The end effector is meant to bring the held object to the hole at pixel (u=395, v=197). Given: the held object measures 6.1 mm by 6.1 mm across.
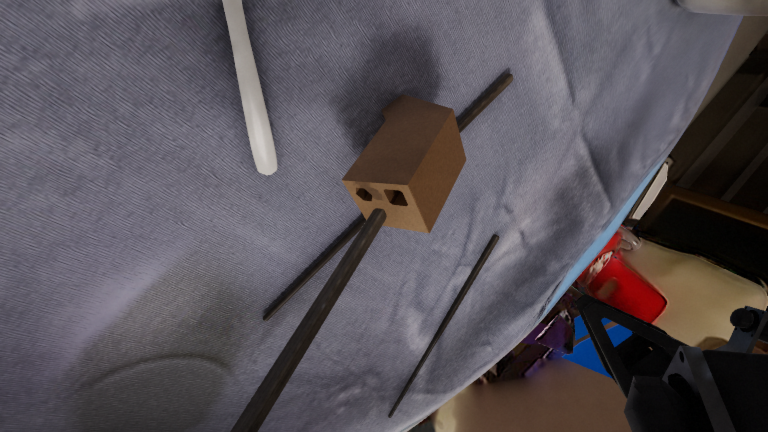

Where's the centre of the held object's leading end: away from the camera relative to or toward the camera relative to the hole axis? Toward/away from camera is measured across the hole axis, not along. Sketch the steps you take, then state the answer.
Leading end at (381, 211), hole at (395, 197)
Gap along the axis ≈ 6.4 mm
Pushed straight in, it lands at (387, 201)
Its miss has a component of 7.7 px away from the camera
Scale that way ≈ 1.11 px/mm
Offset = 7.7 / 1.11 = 6.9 mm
Final answer: Away

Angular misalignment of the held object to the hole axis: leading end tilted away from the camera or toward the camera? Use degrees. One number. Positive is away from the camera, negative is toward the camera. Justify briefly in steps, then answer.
Leading end at (381, 211)
50 mm back along its center line: (328, 297)
If it were straight, that would be at (326, 300)
The difference has a component of 3.2 px toward the camera
At about 0.56 px/mm, that's 3.2 / 0.56 = 5.7 mm
Its tail end leans asin(5.7 / 50) = 7° that way, so its leading end points away from the camera
Final answer: 7

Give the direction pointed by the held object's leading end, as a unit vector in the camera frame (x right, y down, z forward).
[0.42, -0.69, 0.59]

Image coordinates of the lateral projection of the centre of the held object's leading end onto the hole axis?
(389, 207)
